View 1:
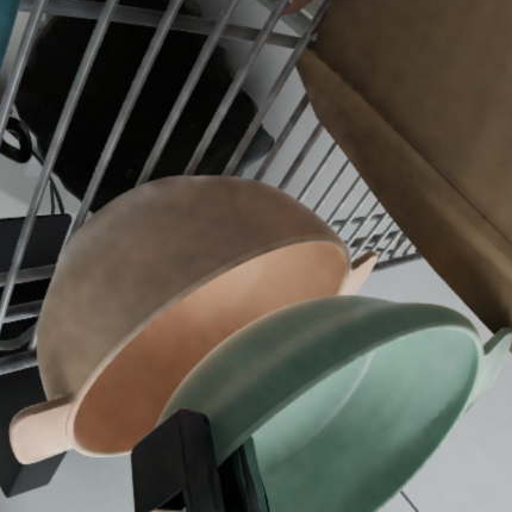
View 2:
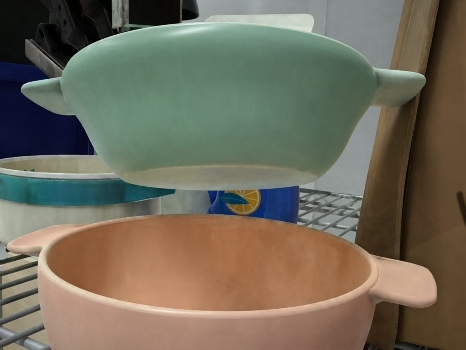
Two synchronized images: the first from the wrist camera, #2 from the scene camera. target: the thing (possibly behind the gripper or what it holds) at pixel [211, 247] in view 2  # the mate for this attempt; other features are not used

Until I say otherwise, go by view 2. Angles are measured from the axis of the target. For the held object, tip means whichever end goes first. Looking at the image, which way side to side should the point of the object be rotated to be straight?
Left
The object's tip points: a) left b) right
b
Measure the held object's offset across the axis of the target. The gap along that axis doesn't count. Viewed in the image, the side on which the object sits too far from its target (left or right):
Right
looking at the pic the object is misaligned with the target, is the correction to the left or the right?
to the left
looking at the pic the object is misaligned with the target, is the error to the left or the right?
to the right
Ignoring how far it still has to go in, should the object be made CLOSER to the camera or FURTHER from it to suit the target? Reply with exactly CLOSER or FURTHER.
CLOSER
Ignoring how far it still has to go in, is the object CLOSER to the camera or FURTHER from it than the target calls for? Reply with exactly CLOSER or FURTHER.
FURTHER
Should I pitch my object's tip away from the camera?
Yes.
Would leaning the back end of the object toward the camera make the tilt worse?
No
